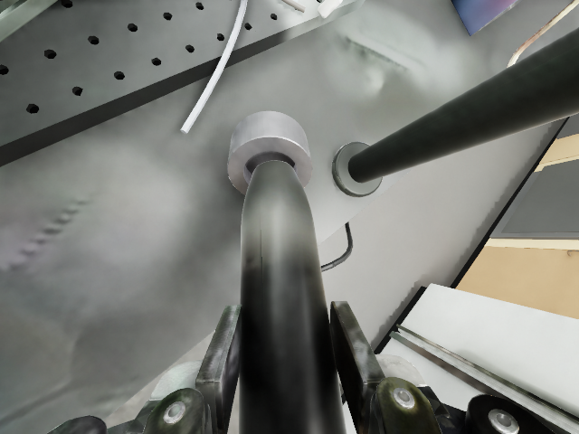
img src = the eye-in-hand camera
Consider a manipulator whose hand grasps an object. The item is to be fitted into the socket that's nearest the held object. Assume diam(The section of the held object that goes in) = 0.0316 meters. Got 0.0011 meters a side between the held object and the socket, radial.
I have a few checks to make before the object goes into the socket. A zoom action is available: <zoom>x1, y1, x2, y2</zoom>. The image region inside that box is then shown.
<zoom>100, 80, 440, 420</zoom>
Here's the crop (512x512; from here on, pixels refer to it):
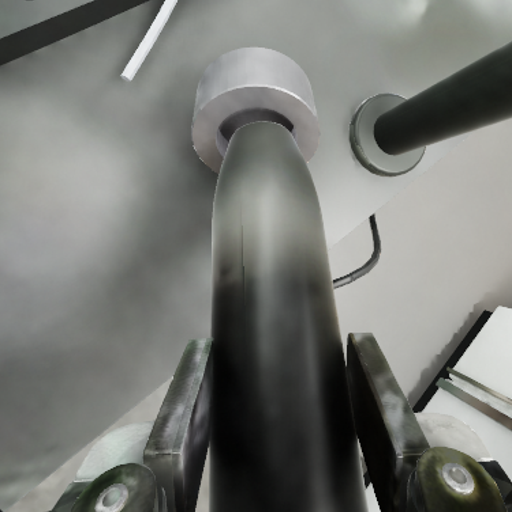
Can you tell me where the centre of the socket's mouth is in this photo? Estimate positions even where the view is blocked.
(257, 141)
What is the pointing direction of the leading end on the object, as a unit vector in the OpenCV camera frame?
[-0.09, -0.89, 0.44]
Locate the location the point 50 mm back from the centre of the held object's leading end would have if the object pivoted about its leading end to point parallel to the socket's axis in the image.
(267, 246)
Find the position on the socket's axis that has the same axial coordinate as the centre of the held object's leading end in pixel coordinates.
(257, 146)
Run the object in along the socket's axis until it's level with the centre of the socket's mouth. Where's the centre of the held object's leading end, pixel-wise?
(261, 135)
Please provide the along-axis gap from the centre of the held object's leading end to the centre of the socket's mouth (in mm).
3 mm
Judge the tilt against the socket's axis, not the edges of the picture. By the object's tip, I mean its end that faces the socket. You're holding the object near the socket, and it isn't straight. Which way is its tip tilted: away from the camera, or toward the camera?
toward
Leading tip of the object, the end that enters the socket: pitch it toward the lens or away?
Away
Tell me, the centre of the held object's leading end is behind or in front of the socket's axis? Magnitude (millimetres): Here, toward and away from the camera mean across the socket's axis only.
in front, 3 mm
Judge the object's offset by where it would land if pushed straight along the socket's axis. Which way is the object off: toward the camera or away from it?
Toward the camera, 3 mm.
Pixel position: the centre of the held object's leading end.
(261, 139)
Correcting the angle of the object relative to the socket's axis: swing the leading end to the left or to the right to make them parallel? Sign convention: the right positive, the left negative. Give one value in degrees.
1
